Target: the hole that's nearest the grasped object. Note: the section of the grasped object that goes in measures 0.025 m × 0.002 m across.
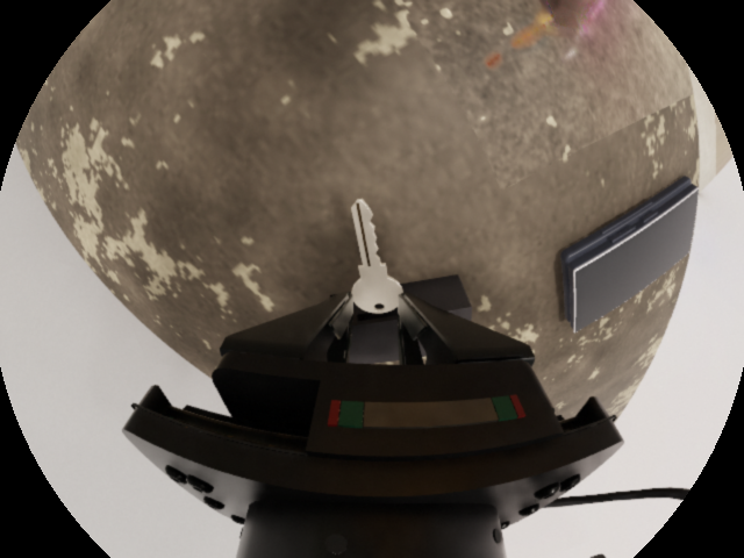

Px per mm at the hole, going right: 1.8
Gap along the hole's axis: 8.2 mm

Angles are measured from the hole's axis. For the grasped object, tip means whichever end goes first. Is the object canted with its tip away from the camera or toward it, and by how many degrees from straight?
Tip away from the camera, 3°

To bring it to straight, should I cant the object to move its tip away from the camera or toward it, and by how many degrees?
Tip toward the camera, 3°
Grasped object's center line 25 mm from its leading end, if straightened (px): [370, 273]
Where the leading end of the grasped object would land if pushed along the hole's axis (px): [383, 323]
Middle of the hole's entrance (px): [381, 314]
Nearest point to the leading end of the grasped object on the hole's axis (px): [378, 303]
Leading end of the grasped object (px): [380, 312]
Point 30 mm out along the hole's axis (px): [370, 270]
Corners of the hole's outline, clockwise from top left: [356, 314], [406, 306], [407, 313], [356, 321]
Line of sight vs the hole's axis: 47°
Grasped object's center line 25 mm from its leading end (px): [373, 274]

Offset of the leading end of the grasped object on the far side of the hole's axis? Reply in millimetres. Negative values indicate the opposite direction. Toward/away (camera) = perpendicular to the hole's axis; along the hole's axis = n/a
-7.4

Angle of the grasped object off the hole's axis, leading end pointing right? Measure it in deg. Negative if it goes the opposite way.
-2

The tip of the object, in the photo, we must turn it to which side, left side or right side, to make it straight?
right
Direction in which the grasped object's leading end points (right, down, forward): [0.15, 0.77, 0.62]

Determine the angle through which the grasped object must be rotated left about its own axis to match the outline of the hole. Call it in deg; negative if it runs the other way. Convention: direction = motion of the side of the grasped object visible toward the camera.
-3
